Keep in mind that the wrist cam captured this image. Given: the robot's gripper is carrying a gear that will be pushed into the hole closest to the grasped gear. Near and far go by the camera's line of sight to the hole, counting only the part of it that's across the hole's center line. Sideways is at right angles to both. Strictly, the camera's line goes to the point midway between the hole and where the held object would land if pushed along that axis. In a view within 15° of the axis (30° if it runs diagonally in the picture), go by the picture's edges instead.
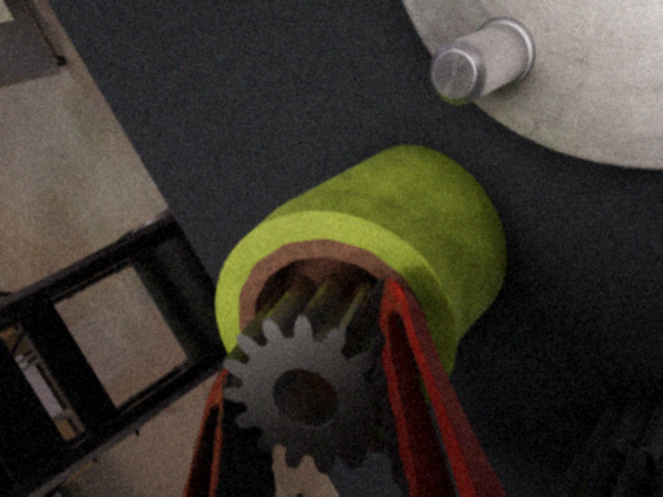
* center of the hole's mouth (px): (329, 330)
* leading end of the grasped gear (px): (336, 344)
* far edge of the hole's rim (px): (301, 386)
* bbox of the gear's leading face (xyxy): [263, 272, 413, 411]
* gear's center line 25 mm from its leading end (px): (305, 398)
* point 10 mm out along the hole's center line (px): (318, 350)
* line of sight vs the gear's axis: 34°
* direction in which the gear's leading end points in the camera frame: [0.28, -0.33, 0.90]
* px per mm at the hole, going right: 3.7
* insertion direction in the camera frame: [0.27, -0.38, 0.89]
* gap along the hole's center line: 1.6 mm
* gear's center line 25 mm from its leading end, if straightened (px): (307, 403)
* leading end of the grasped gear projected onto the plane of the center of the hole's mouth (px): (337, 341)
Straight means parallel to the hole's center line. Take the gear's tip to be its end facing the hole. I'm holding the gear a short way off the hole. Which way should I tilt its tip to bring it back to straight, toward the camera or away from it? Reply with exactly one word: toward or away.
toward
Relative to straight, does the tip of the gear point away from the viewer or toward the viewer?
away
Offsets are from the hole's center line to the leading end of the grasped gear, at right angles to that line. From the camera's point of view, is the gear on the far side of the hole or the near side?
The far side
